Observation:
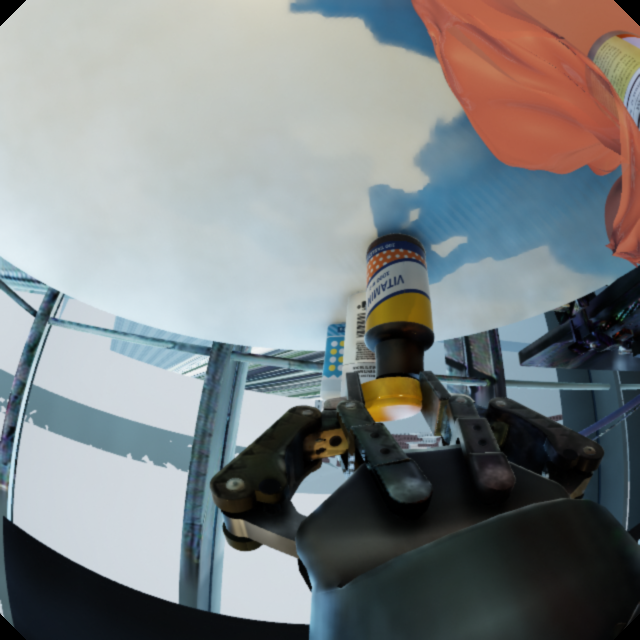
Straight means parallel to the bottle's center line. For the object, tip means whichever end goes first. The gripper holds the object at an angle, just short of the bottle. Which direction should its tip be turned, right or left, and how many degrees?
Right, 8 degrees
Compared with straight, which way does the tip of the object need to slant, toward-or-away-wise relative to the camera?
Toward the camera
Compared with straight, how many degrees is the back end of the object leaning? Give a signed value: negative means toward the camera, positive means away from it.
-5°
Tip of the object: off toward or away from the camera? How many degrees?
Away, 5°
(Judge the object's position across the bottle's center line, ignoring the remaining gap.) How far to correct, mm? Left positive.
-7.8 mm
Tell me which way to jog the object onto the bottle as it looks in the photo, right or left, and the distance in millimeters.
Right, 7.8 millimeters
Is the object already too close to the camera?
Yes
